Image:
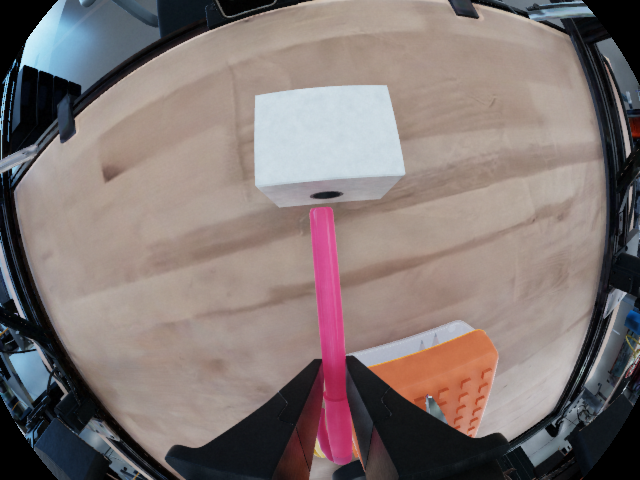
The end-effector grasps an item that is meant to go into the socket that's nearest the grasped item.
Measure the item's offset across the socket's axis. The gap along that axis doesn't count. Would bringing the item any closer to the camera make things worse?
Yes
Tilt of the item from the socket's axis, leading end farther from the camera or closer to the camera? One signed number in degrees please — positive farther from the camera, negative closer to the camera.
-4
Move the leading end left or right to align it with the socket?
Right
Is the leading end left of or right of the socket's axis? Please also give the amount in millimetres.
2.8 mm left
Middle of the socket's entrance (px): (326,195)
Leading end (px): (320,208)
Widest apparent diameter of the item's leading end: 24 px
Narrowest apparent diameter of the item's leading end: 3 px
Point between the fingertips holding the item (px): (334,360)
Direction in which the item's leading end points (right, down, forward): [-0.09, -1.00, -0.02]
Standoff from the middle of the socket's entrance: 6.5 mm
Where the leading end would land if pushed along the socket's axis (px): (319,192)
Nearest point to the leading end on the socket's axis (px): (327,210)
